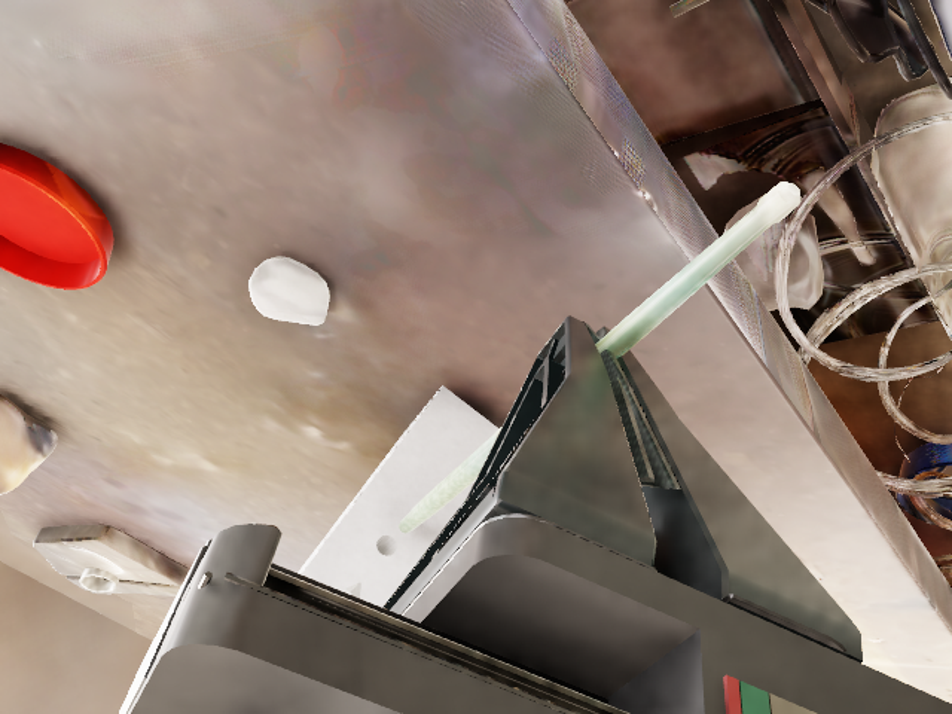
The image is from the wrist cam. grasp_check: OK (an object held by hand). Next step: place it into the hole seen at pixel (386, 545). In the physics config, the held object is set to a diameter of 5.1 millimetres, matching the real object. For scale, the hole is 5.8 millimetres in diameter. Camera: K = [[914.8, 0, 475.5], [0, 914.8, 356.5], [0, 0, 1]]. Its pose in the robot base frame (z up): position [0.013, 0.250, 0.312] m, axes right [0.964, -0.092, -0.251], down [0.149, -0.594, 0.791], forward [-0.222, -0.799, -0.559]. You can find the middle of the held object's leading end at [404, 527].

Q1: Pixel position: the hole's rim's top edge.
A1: [387, 535]
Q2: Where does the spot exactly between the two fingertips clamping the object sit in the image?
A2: [577, 356]
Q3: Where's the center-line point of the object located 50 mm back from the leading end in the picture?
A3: [474, 466]
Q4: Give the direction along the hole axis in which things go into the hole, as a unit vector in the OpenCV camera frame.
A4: [-0.38, 0.45, 0.81]
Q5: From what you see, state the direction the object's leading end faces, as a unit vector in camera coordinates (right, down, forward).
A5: [-0.39, 0.44, 0.81]
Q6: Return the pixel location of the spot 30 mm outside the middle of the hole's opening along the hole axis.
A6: [422, 511]
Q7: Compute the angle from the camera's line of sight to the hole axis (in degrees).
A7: 23.8 deg
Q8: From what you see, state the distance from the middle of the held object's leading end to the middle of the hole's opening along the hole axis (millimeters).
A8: 3.3 mm
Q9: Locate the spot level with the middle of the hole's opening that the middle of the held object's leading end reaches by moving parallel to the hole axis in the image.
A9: [400, 530]
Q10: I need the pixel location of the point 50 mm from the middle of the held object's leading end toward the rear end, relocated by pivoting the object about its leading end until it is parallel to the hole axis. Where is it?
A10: [471, 463]
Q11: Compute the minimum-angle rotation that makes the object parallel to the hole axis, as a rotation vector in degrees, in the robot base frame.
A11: [0, 0, 1]
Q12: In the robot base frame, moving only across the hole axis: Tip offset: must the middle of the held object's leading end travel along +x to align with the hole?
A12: no
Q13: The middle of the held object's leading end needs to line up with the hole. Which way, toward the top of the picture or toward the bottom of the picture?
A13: down
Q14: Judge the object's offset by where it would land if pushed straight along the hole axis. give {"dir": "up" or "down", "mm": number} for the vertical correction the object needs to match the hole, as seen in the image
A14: {"dir": "down", "mm": 4.7}
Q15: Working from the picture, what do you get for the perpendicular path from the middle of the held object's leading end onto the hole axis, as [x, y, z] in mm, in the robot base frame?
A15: [-2.2, 1.2, 5.6]
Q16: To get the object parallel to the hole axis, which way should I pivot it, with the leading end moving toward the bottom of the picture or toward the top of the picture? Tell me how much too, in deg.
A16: down, 0.8 deg
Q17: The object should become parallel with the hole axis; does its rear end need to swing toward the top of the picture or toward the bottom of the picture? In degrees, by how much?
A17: up, 0.8 deg
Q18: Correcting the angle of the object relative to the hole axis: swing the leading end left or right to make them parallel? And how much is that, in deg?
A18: right, 1.1 deg
